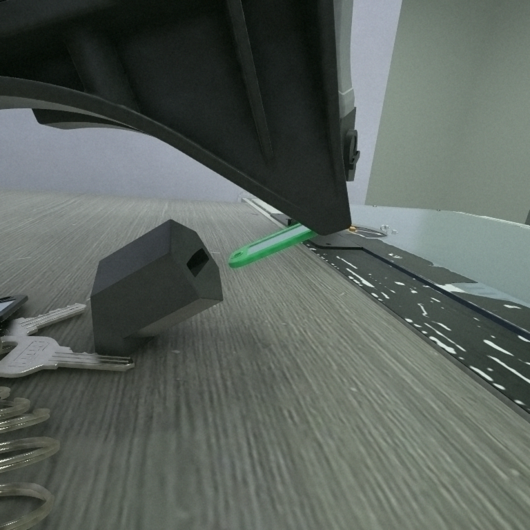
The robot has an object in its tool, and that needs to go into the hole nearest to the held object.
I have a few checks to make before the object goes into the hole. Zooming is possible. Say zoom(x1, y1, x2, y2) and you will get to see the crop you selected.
zoom(170, 170, 350, 350)
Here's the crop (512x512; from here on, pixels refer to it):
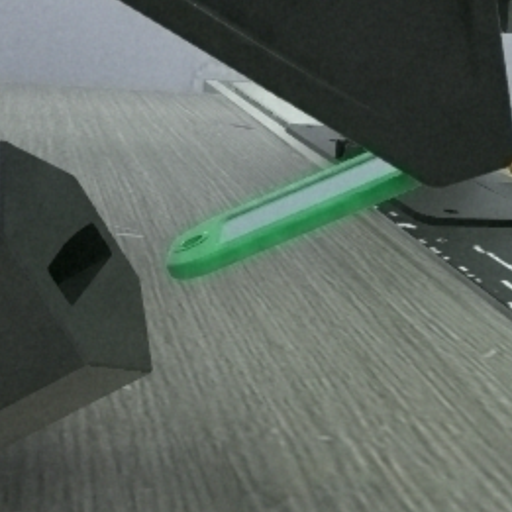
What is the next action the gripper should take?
Tilt the object's back end 5° toward the top of the picture and 5° toward the viewer, pivoting on its leading end. Move the object 6.5 mm toward the top of the picture and 3.0 mm away from the viewer. Then slide it straight in.
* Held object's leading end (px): (170, 260)
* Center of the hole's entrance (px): (81, 258)
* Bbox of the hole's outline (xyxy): [49, 221, 110, 305]
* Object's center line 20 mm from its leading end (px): (295, 207)
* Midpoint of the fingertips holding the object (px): (444, 161)
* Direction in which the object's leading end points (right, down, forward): [-0.92, 0.38, 0.10]
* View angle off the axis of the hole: 69°
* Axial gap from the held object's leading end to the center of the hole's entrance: 13.1 mm
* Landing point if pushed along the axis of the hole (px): (96, 299)
